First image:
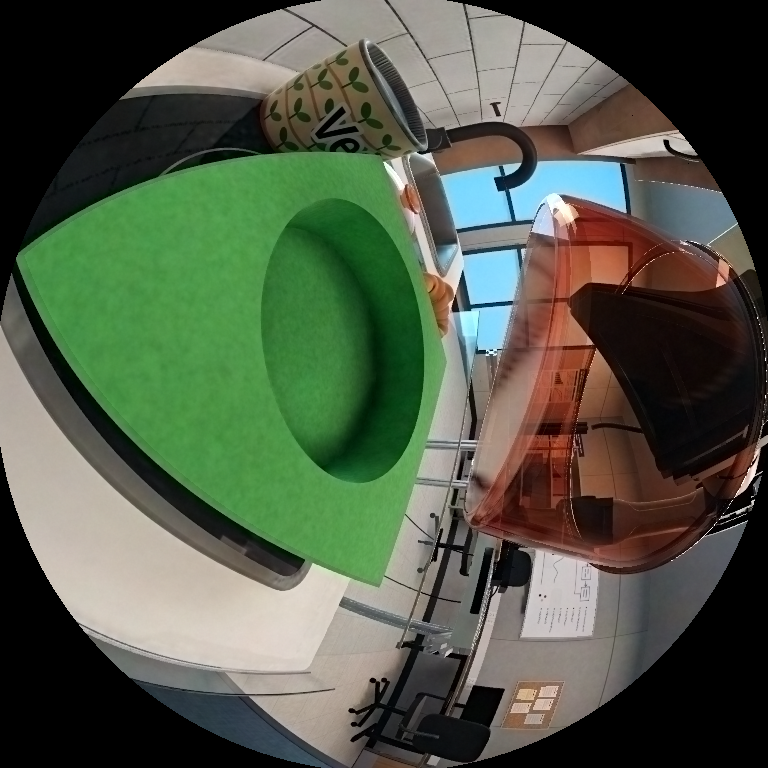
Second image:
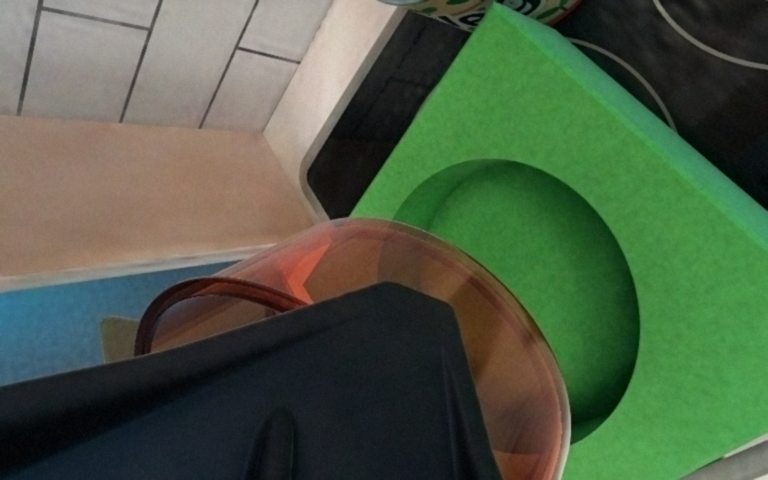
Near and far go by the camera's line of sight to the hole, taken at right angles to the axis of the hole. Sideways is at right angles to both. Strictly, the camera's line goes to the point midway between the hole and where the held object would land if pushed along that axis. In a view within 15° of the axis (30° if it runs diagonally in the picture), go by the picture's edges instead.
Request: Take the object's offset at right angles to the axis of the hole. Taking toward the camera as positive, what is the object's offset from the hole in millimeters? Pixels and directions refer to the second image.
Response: -4.4 mm
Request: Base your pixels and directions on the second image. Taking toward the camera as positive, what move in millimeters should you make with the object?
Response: 4.4 mm
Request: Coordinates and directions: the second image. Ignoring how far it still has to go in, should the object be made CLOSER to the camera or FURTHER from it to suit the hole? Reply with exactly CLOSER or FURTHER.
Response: CLOSER
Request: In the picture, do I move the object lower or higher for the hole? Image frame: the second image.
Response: Move it higher in the picture.
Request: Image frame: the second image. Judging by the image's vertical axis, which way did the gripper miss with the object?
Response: Down
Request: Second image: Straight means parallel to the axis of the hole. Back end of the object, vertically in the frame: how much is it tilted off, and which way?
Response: 19°, down
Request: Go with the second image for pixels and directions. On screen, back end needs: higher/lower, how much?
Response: Higher, 19°
